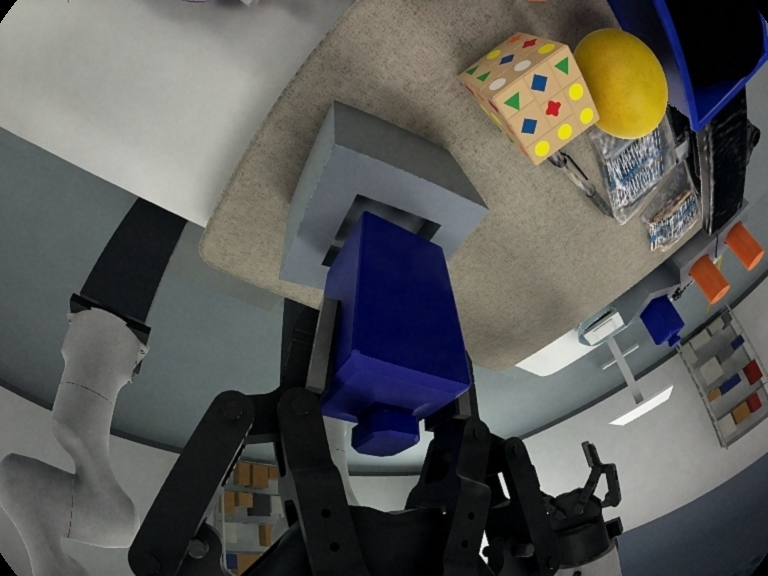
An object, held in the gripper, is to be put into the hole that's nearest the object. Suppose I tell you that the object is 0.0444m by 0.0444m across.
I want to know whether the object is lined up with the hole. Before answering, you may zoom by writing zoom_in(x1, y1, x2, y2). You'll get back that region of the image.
zoom_in(160, 70, 610, 520)
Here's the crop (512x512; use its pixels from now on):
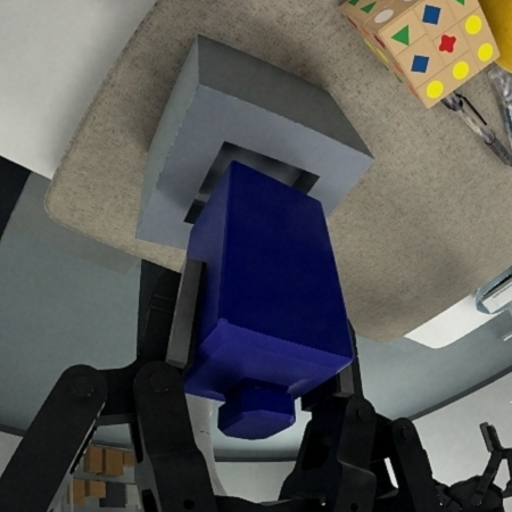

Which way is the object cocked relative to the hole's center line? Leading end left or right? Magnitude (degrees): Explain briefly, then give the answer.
Leading end at [254, 216]
50 mm back along its center line: [254, 305]
If it were straight, that would be at [272, 311]
The difference has a component of 16.2 px left
At about 2.8 px/mm, that's 16.2 / 2.8 = 5.8 mm
Its back end leans asin(5.8 / 50) = 7° that way, so its leading end points right
=> right, 7°

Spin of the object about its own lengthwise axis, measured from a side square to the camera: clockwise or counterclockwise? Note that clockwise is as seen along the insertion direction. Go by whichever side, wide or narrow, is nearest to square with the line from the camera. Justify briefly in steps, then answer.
Across its leading end, its midline runs from [209, 197] to [295, 234]
Square to the camera, that would run from [204, 217] to [303, 216]
So it's rolled about 30° clockwise
=> clockwise

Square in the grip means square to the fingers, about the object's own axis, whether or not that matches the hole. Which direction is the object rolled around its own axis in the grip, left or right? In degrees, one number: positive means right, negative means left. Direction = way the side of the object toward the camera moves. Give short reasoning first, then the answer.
Across its leading end, its midline runs from [209, 197] to [295, 234]
Square in the fingers, that would run from [207, 200] to [297, 231]
So it's rolled about 6° right
=> 6

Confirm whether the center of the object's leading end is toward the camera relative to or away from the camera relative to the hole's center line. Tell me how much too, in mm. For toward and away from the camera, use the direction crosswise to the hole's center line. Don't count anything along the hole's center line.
away, 0.4 mm

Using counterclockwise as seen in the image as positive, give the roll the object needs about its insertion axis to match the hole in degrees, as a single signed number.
2

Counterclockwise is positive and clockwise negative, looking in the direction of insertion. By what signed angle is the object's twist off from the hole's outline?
-2°

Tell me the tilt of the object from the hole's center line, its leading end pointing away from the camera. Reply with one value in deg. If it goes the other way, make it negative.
6
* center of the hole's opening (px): [250, 198]
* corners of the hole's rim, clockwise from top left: [224, 140], [321, 176], [270, 243], [182, 221]
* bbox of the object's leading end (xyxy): [189, 157, 322, 263]
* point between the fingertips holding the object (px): [257, 304]
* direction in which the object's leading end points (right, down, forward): [-0.01, -0.69, 0.73]
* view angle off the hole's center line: 41°
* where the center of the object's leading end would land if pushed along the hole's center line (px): [250, 199]
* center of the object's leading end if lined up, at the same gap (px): [253, 215]
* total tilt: 9°
